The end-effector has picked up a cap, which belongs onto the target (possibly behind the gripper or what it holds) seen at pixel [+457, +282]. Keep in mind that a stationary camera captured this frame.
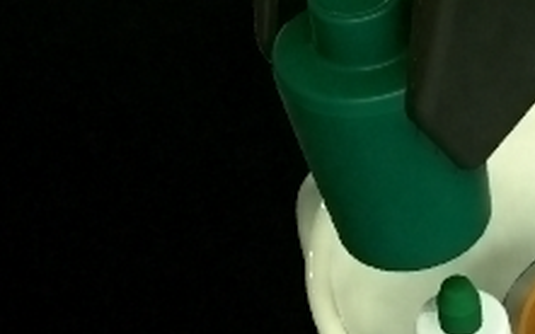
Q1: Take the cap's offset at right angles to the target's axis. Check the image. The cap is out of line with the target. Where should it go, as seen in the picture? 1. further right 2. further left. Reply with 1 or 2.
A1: 1
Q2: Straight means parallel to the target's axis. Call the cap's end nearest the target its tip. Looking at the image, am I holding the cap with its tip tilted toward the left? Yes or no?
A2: No
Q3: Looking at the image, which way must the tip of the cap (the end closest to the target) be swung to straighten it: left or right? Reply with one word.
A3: left
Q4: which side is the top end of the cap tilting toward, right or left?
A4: left
